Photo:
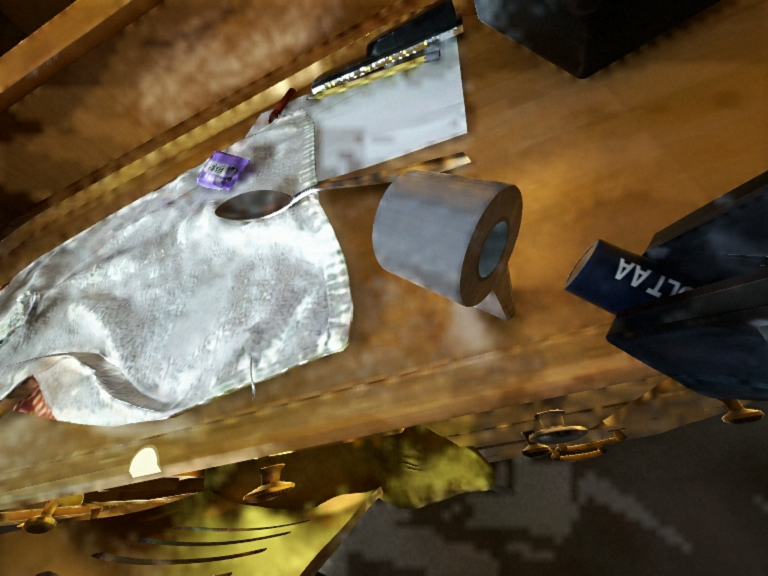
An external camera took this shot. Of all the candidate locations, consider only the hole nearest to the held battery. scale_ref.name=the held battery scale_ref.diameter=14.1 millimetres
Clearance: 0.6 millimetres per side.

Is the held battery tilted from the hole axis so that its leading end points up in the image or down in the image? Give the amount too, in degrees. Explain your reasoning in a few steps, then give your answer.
Leading end at [578, 264]
10 mm back along its center line: [623, 284]
If it were straight, that would be at [629, 278]
The difference has a component of 7.5 px down in the image
At about 4.64 px/mm, that's 7.5 / 4.64 = 1.6 mm
Its tail end leans asin(1.6 / 10) = 9° that way, so its leading end points up in the image
So: up, 9°
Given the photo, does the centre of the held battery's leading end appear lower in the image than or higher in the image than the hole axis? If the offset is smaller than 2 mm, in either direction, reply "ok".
higher
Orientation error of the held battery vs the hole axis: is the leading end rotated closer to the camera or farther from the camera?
closer
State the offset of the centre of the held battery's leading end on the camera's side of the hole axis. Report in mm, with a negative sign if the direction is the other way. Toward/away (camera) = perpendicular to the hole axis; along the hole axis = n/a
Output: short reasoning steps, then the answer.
Leading end at [578, 264], hole at [493, 250]
Gap along the axis ≈ 18.6 mm
Pushed straight in, it lands at [504, 243]
Its miss has a component of 7.7 px farther from the camera
Scale that way ≈ 1.22 px/mm
Offset = 7.7 / 1.22 = 6.3 mm
So: -6.3
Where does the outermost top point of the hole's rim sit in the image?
[504, 221]
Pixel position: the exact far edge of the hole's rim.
[502, 252]
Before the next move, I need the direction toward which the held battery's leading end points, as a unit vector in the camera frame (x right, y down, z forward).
[-0.79, -0.50, 0.35]
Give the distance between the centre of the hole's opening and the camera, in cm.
8.2 cm
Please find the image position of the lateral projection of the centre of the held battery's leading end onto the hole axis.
[570, 273]
